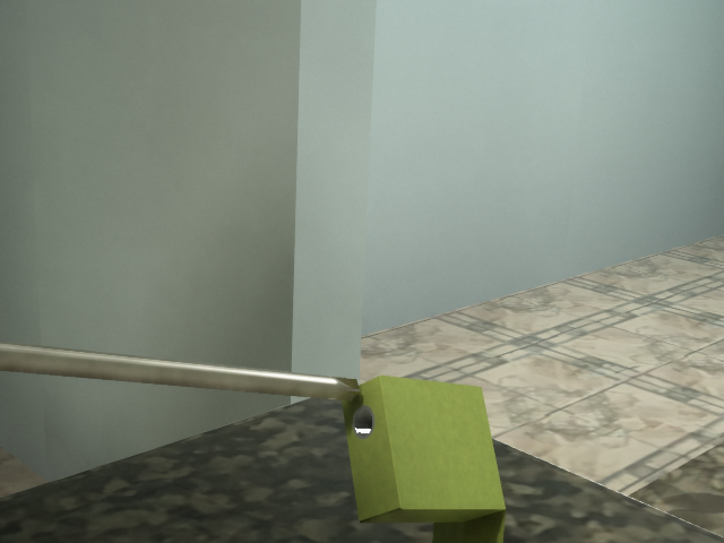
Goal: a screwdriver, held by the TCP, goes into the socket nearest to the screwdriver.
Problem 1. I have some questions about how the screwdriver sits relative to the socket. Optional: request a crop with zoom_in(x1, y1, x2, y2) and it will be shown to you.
zoom_in(260, 310, 390, 440)
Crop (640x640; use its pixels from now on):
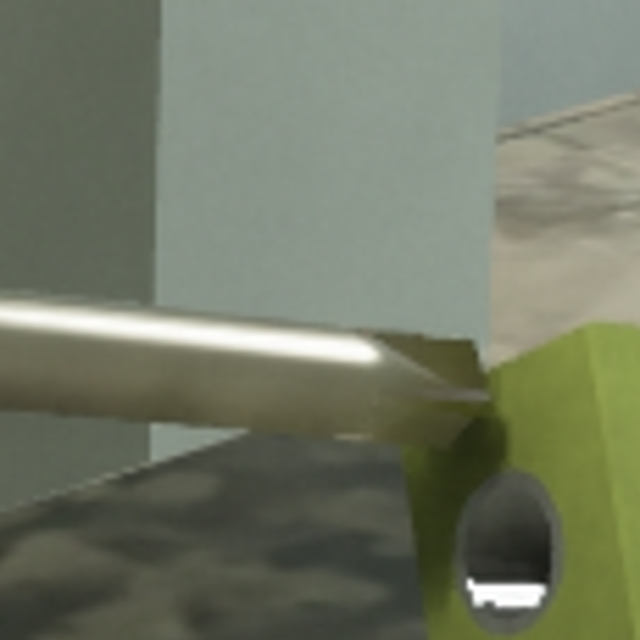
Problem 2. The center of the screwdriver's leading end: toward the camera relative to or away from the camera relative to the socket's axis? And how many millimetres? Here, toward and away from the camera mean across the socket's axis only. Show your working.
Leading end at (477, 395), socket at (508, 552)
Gap along the axis ≈ 0.8 mm
Pushed straight in, it lands at (488, 396)
Its miss has a component of 33.1 px away from the camera
Scale that way ≈ 13.03 px/mm
Offset = 33.1 / 13.03 = 2.5 mm
So: away, 2.5 mm
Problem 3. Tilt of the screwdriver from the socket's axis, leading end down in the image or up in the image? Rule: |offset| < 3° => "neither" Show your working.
Leading end at (477, 395)
20 mm back along its center line: (171, 365)
If it were straight, that would be at (168, 364)
The difference has a component of 1.4 px down in the image
At about 20.74 px/mm, that's 1.4 / 20.74 = 0.1 mm
Its tail end leans asin(0.1 / 20) = 0° that way
So: neither
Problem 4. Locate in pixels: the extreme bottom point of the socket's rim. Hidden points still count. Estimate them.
(502, 620)
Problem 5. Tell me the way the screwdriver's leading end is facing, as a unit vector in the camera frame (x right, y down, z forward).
[0.74, 0.15, 0.66]
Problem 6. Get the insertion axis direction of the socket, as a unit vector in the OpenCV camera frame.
[0.75, 0.15, 0.65]
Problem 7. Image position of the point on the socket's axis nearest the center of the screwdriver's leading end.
(496, 552)
